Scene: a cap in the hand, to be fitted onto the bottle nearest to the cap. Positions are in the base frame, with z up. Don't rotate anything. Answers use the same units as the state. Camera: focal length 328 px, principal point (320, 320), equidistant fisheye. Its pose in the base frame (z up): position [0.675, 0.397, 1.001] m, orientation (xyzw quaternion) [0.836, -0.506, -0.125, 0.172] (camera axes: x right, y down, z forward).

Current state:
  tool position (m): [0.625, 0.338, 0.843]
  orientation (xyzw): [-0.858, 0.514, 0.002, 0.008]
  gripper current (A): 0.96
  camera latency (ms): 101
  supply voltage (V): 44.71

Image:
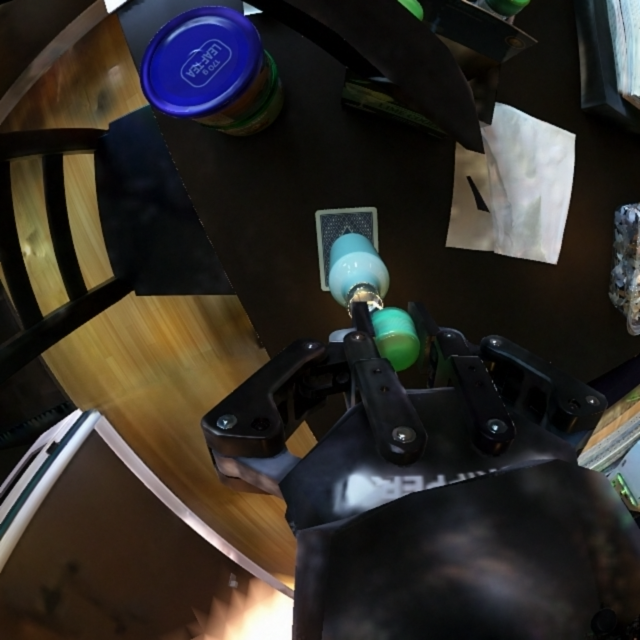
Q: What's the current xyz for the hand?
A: [0.625, 0.338, 0.843]
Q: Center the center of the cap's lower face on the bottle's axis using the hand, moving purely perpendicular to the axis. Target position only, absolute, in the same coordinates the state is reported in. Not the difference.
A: [0.616, 0.342, 0.843]
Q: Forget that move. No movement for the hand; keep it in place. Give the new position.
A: [0.625, 0.338, 0.843]
